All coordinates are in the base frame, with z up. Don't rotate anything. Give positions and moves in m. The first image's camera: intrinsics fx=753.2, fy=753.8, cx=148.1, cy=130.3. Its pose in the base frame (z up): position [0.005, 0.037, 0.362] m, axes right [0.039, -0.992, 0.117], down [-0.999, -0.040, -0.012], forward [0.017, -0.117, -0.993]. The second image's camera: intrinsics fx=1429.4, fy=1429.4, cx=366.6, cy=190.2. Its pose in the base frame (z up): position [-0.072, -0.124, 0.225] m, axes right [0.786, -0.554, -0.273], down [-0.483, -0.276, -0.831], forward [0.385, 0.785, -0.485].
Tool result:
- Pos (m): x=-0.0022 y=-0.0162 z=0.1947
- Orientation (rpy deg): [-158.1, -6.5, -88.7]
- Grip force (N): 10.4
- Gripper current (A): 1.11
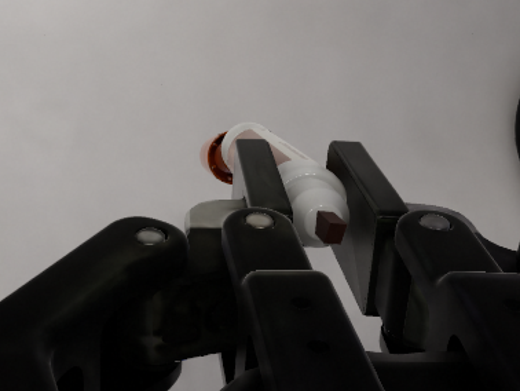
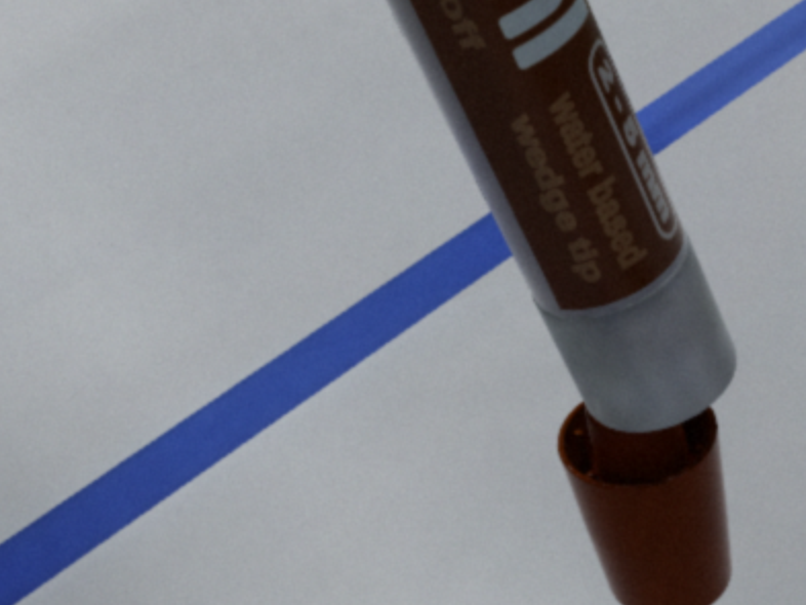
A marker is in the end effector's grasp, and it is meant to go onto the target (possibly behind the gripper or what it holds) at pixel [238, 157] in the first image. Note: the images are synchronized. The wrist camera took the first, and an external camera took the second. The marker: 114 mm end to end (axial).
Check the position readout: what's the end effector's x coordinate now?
-0.0022
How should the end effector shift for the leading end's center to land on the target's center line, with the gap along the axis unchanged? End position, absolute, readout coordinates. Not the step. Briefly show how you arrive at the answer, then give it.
Now at x=-0.0022 y=-0.0162 z=0.1947
Move by x=-0.0030 y=0.0027 z=0.0000
x: -0.0022 - 0.0030 = -0.0052
y: -0.0162 + 0.0027 = -0.0135
z: 0.1947 + 0.0000 = 0.1947
Answer: x=-0.0052 y=-0.0135 z=0.1947
